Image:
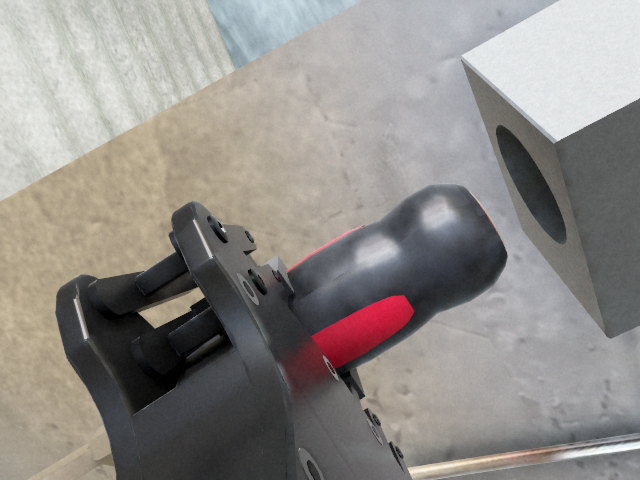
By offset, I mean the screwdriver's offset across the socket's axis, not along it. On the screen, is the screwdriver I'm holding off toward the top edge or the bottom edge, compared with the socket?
bottom

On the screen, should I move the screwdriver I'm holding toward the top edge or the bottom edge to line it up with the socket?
top

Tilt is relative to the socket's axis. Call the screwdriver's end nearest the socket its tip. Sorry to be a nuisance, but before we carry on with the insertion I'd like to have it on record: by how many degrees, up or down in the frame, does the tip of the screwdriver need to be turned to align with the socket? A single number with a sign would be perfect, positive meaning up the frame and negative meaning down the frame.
-4°

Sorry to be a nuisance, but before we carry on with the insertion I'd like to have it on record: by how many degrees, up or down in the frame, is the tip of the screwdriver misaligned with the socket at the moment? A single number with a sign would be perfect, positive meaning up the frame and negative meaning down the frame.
+4°

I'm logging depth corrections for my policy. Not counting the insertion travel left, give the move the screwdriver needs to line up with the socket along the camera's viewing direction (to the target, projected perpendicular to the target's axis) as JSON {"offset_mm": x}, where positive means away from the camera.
{"offset_mm": 3}

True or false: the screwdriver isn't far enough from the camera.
True

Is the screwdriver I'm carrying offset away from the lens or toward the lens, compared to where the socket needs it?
It's offset toward the lens.
